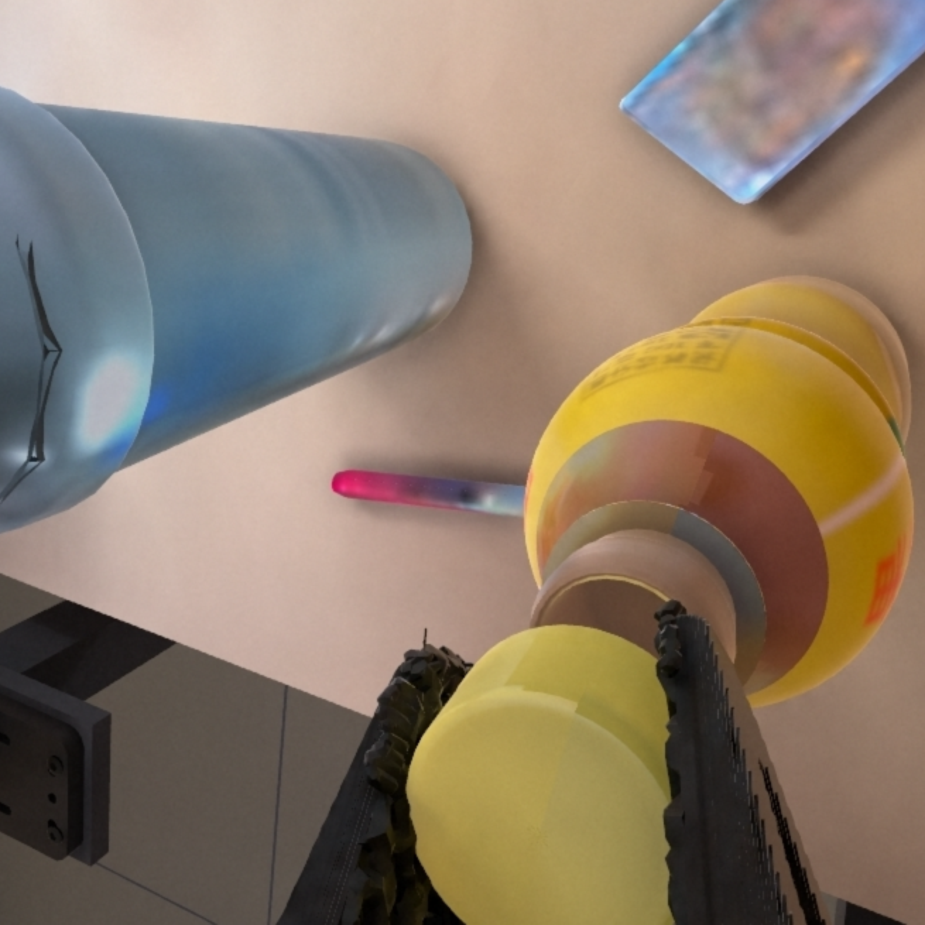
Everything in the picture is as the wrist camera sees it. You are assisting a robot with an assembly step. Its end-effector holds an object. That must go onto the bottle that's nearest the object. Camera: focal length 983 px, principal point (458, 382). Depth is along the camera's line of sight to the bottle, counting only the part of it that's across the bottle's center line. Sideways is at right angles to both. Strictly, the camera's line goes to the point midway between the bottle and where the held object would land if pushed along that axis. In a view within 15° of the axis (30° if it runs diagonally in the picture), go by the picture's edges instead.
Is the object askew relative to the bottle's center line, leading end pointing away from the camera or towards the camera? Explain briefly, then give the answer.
Leading end at (580, 752)
10 mm back along its center line: (556, 799)
If it were straight, that would be at (550, 801)
The difference has a component of 5.7 px towards the camera
At about 7.76 px/mm, that's 5.7 / 7.76 = 0.7 mm
Its back end leans asin(0.7 / 10) = 4° that way, so its leading end points away from the camera
Final answer: away
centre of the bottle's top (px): (617, 659)
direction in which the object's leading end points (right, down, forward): [0.36, -0.14, 0.92]
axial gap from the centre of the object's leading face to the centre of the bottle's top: 18.3 mm
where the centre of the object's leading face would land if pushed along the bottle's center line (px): (623, 678)
